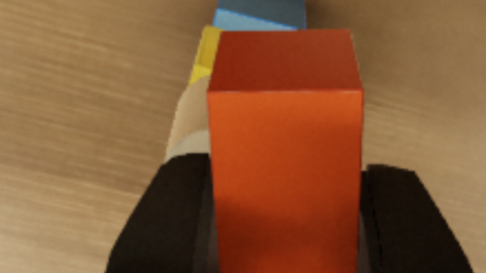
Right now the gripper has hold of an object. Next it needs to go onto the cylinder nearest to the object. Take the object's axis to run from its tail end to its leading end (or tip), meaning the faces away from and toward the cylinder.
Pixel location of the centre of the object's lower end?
(286, 146)
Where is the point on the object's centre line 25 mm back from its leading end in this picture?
(288, 211)
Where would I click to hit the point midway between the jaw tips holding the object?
(287, 187)
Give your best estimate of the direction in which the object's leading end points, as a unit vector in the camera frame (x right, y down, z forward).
[0.00, -0.42, 0.91]
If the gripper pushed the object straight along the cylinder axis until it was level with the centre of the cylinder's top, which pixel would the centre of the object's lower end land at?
(286, 142)
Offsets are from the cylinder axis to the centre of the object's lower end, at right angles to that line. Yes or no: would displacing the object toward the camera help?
No
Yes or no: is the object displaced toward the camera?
Yes
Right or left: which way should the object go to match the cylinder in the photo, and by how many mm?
Left, 15.7 mm
